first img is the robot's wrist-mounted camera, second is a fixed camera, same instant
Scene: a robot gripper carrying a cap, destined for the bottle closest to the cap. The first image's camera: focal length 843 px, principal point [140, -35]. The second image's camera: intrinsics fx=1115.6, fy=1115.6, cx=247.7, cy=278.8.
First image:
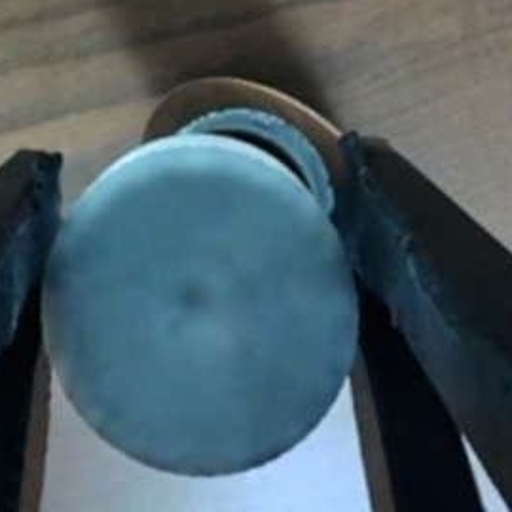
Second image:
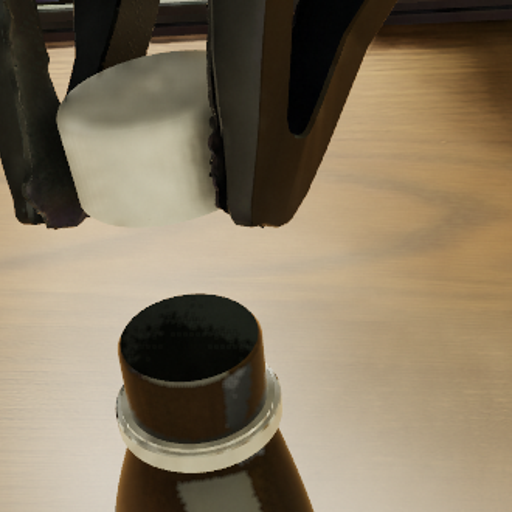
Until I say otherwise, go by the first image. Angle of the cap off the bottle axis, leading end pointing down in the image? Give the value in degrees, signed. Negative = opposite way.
-0.5

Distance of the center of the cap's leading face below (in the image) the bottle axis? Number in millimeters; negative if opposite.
2.2

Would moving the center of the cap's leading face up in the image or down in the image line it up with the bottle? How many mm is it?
Up, 2.2 mm

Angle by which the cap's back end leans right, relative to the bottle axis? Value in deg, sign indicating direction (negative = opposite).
7.4
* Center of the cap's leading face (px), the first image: [199, 274]
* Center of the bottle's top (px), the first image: [229, 215]
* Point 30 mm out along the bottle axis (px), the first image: [200, 253]
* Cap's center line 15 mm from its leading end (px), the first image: [197, 309]
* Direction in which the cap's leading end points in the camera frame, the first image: [0.08, 0.14, 0.99]
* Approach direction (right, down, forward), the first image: [0.21, 0.15, 0.97]
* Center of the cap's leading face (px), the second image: [174, 177]
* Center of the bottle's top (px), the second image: [189, 335]
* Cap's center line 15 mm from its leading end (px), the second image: [151, 90]
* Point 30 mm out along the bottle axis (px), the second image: [167, 186]
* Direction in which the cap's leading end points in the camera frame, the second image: [0.19, 0.83, 0.53]
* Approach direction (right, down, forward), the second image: [0.08, 0.80, 0.59]
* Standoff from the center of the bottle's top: 30.4 mm
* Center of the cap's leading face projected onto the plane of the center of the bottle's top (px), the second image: [195, 328]
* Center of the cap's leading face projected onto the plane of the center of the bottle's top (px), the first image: [228, 231]
